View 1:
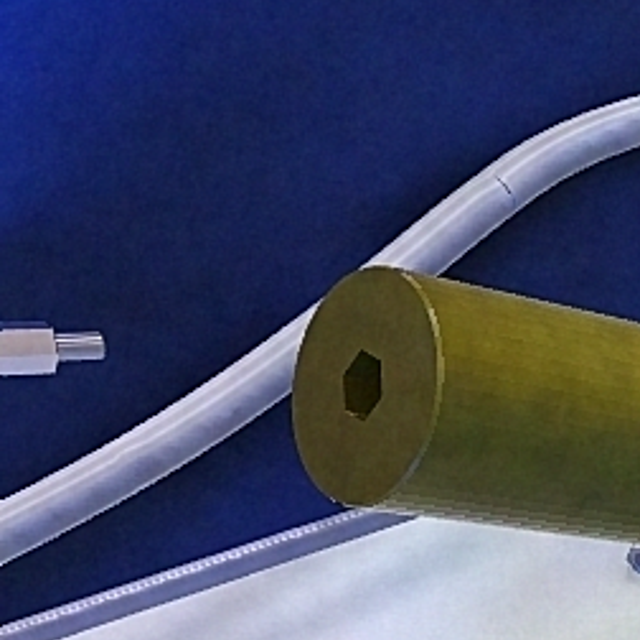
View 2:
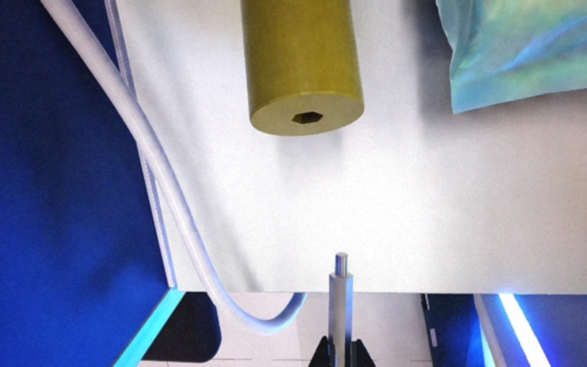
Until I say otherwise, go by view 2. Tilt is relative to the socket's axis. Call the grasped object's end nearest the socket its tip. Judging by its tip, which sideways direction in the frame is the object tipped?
Right
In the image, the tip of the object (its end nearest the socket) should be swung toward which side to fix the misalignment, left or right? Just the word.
left
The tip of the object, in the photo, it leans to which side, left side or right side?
right
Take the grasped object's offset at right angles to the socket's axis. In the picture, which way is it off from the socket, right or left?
right
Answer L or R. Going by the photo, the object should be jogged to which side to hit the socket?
L
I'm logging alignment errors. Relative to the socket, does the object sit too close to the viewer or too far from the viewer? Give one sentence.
It sits too close to the viewer.
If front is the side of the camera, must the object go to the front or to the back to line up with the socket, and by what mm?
To the back, 1 mm.
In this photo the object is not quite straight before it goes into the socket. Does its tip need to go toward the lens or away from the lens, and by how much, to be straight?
Away from the lens, 16°
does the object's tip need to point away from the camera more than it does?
yes
